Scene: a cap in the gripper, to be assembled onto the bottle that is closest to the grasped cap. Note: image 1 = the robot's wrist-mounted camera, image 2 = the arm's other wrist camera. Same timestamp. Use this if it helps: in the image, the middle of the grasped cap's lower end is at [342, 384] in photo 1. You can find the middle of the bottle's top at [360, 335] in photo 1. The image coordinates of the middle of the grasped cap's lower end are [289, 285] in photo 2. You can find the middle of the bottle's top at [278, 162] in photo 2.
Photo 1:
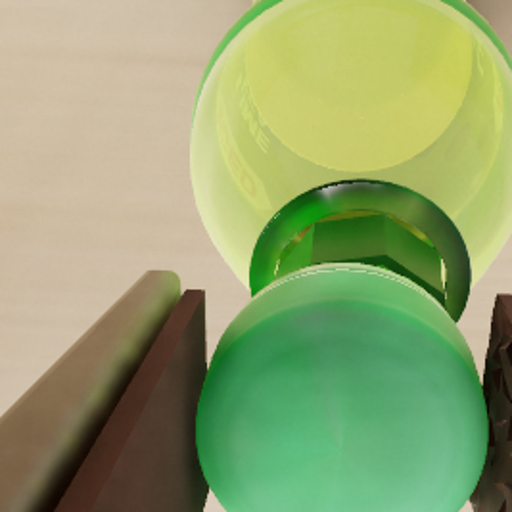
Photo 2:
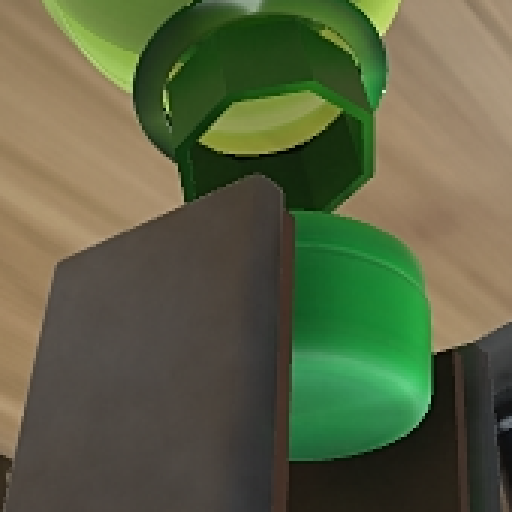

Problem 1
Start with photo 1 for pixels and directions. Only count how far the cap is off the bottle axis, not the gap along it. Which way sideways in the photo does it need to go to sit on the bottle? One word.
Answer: right
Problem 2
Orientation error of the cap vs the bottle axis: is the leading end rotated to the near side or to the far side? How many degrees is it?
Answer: far side, 13.0°
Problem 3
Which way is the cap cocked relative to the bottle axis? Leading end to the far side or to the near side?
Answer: far side
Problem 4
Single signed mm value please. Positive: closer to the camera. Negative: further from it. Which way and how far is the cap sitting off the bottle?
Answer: 3.4
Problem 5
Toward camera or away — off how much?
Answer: 3.4 mm toward the camera.
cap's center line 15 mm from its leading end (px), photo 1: [341, 447]
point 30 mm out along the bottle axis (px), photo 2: [326, 379]
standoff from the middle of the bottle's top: 15.1 mm
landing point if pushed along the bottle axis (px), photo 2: [268, 186]
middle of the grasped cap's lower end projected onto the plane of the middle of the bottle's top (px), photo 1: [344, 314]
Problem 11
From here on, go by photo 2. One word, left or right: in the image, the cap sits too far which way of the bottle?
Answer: left
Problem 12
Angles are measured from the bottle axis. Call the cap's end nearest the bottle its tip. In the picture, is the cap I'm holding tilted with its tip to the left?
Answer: No
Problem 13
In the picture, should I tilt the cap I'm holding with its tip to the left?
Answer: Yes
